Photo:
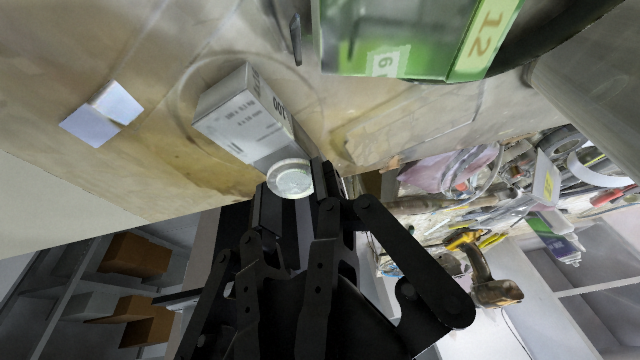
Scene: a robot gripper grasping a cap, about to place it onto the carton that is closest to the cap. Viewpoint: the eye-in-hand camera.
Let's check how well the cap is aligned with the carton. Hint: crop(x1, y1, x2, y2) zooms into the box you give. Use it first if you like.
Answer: crop(210, 50, 400, 240)
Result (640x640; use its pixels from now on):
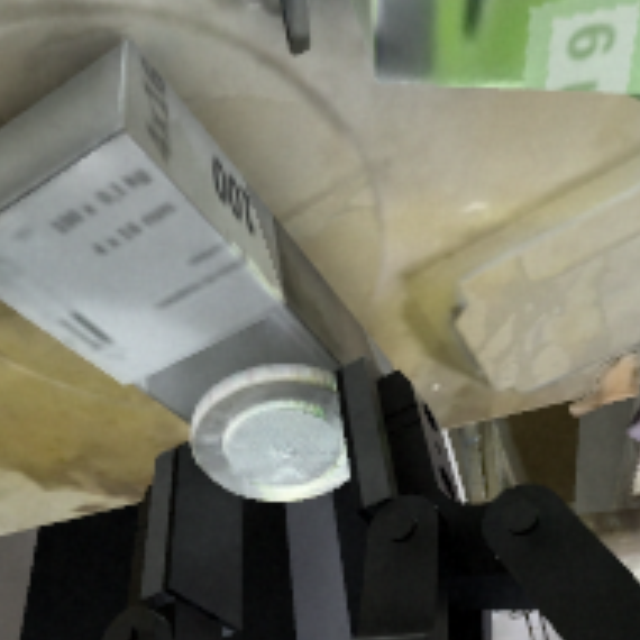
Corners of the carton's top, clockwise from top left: [123, 379], [278, 292], [417, 446], [290, 502]
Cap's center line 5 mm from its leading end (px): [284, 446]
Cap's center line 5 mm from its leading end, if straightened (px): [285, 447]
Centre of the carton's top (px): [284, 415]
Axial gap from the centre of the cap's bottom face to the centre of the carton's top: 0.0072 m
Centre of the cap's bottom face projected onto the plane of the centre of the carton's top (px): [281, 404]
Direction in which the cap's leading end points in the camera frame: [-0.12, -0.73, 0.67]
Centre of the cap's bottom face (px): [283, 429]
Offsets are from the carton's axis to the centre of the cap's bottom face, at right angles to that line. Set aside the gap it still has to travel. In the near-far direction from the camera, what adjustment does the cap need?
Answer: Move it farther from the camera.
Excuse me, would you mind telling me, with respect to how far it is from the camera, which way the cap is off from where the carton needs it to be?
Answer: Too near the camera
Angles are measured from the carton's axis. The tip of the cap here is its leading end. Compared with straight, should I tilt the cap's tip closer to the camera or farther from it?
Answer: Closer to the camera.
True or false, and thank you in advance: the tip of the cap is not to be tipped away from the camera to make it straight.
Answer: True
